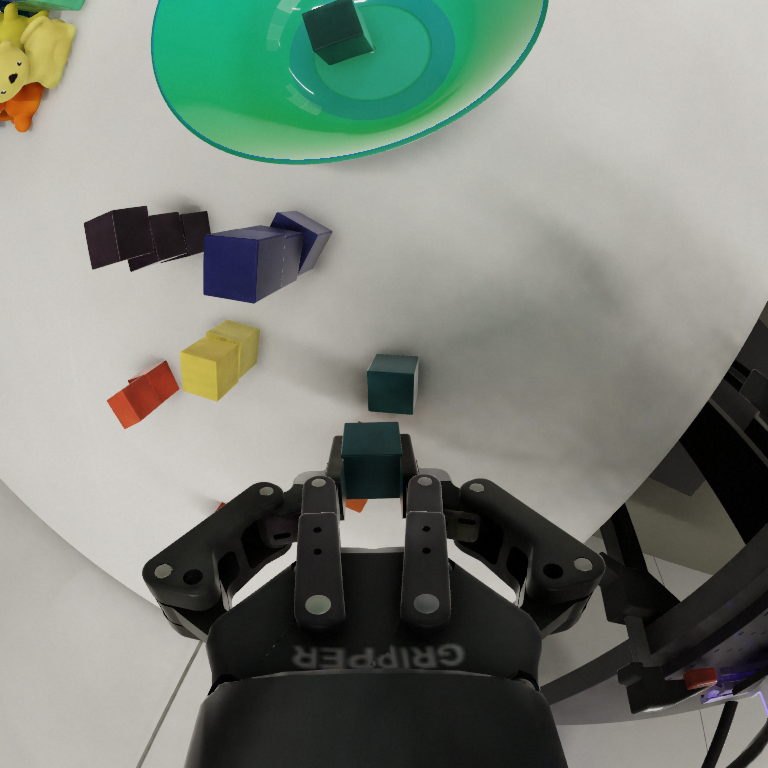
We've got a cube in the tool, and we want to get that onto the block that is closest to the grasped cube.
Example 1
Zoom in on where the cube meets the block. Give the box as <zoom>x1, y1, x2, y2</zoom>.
<zoom>310, 340, 480, 510</zoom>
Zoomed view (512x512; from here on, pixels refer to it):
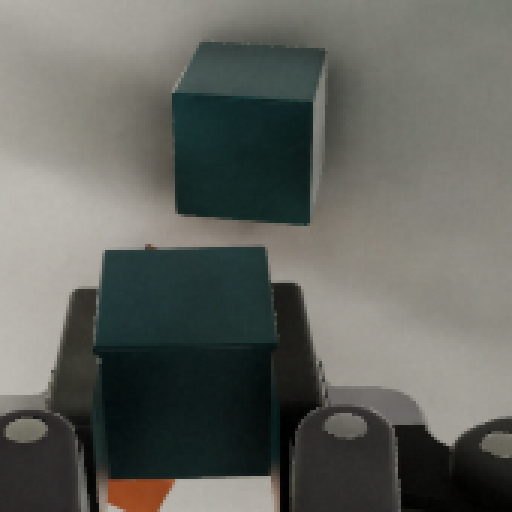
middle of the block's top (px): (241, 162)
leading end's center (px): (187, 312)
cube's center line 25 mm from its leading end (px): (188, 414)
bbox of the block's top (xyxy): [169, 92, 314, 228]
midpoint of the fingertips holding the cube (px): (188, 340)
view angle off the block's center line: 29.8 degrees
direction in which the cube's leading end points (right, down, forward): [-0.03, -0.45, 0.89]
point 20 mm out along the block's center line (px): (221, 218)
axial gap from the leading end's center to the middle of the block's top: 34.2 mm
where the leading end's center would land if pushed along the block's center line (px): (224, 205)
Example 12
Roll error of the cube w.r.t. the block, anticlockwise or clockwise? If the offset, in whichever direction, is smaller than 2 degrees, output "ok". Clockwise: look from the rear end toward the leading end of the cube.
ok
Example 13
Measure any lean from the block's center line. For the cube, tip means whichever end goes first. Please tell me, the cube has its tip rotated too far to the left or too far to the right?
Too far to the left.
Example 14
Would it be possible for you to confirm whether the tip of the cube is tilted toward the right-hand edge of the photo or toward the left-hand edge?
It is tilted toward the left-hand edge.
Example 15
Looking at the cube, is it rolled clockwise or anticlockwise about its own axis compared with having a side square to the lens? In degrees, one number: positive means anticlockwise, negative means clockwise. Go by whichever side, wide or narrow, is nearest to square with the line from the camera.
1.4
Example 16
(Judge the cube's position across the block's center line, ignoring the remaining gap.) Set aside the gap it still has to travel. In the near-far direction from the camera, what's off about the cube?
It's too far from the camera.
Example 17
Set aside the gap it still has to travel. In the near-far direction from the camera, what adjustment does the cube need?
Move it nearer the camera.
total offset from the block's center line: 9.9 mm
